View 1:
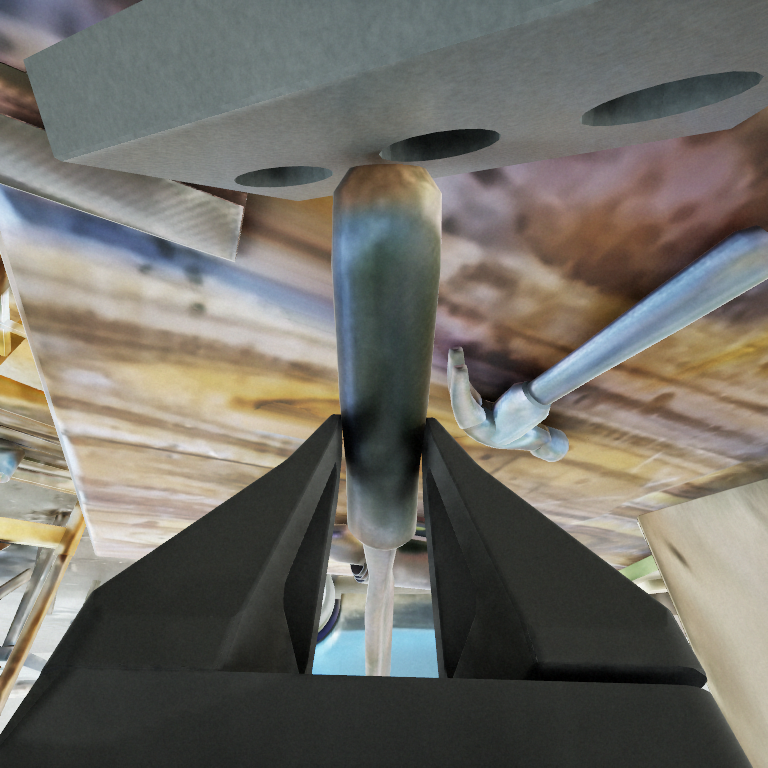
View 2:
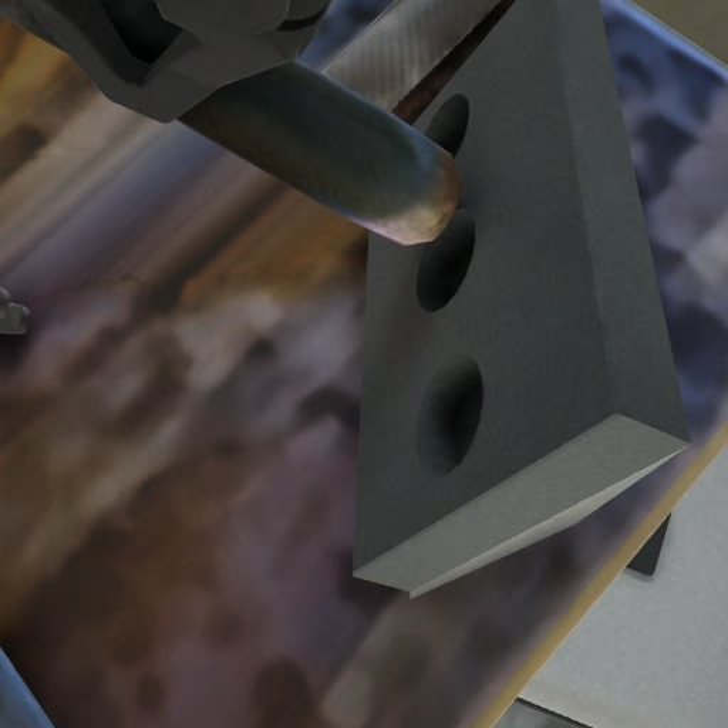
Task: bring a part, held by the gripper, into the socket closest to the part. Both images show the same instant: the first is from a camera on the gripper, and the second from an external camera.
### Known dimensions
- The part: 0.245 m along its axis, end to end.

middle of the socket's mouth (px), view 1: (438, 147)
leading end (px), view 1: (387, 170)
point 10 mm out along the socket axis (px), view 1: (439, 194)
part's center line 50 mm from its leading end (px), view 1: (383, 368)
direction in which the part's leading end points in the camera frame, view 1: [0.01, -0.93, -0.37]
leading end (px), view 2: (442, 208)
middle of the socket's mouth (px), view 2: (444, 259)
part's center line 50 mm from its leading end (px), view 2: (258, 102)
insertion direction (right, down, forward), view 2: [0.85, 0.33, 0.40]
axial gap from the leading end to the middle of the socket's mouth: 3.6 mm
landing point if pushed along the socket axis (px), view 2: (454, 214)
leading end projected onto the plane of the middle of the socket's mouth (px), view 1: (385, 152)
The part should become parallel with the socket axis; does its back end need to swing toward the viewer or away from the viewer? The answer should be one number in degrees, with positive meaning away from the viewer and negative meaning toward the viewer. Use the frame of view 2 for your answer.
-5
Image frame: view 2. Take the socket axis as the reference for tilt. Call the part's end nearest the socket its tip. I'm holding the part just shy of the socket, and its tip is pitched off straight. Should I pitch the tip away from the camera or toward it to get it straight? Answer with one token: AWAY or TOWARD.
AWAY
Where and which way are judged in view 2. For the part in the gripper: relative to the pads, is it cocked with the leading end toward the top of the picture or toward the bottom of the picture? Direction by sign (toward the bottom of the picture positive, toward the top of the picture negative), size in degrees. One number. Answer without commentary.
-1
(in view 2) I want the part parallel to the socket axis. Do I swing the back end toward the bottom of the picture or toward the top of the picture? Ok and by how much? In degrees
down, 4°
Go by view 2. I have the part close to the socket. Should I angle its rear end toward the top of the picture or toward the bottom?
Bottom
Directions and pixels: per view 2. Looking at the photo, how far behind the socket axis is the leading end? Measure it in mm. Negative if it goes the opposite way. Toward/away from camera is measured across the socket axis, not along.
5.9
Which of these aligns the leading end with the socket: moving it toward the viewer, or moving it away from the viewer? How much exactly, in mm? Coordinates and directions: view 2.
toward, 5.9 mm
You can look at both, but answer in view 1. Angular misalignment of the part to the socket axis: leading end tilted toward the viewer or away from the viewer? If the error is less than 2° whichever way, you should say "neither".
toward
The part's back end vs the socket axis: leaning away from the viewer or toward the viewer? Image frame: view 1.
away
